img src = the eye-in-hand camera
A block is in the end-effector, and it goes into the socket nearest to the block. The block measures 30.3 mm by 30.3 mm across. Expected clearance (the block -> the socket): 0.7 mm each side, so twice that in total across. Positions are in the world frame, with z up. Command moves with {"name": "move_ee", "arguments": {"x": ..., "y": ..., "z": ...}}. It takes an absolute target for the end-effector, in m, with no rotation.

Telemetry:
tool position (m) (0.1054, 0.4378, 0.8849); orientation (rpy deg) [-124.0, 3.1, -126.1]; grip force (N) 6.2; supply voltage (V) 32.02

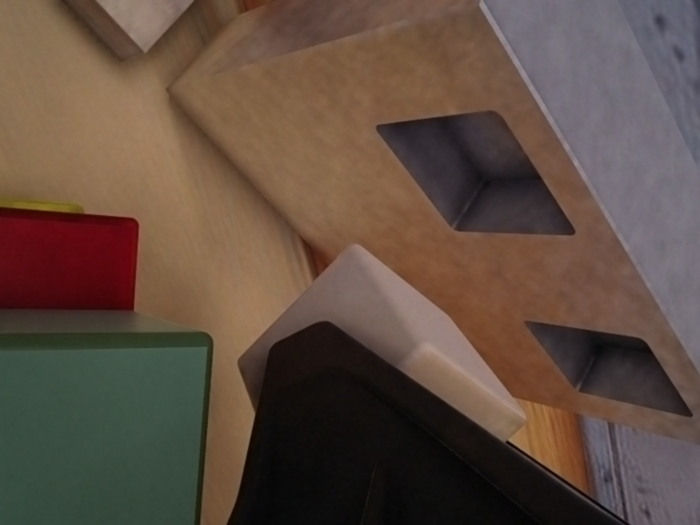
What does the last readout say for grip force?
6.2 N

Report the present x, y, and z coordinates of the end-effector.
(0.1054, 0.4378, 0.8849)
